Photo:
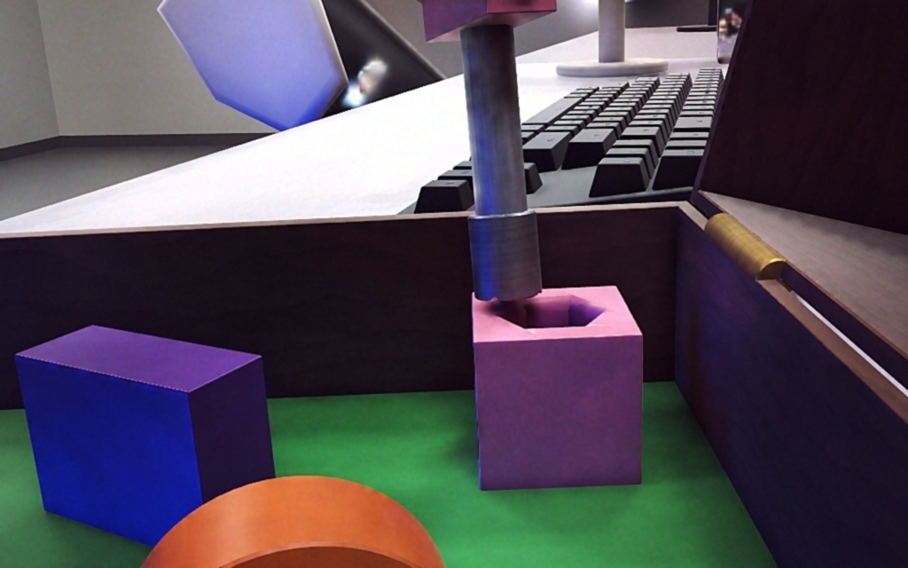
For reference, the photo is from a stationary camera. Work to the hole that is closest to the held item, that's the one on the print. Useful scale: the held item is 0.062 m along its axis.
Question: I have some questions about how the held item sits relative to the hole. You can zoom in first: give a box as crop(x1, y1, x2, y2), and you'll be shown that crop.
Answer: crop(360, 0, 760, 400)
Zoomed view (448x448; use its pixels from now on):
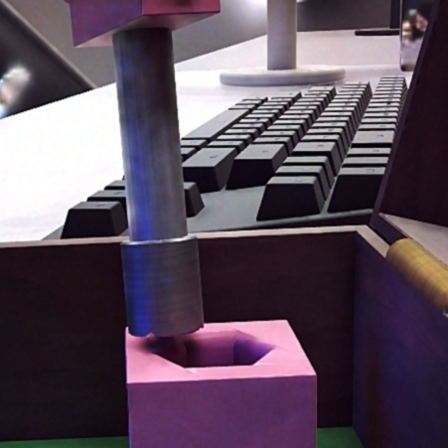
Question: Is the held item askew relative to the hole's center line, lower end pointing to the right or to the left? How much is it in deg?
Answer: right, 3°
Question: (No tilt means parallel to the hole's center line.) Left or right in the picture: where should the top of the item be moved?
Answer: Right
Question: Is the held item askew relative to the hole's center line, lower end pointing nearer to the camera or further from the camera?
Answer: nearer
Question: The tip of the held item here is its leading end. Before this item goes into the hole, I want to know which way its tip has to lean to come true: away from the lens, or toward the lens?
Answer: Away from the lens
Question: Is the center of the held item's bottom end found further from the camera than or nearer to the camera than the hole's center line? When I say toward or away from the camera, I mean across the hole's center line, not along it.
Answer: further
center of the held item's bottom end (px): (166, 331)
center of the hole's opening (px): (212, 348)
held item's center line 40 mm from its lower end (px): (143, 59)
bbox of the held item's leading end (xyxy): [128, 324, 204, 337]
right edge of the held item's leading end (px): (204, 328)
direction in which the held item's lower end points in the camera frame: [0.09, 0.99, 0.14]
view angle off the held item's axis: 81°
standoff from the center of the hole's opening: 2.1 mm
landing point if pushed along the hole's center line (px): (166, 344)
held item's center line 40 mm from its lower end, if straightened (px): (156, 57)
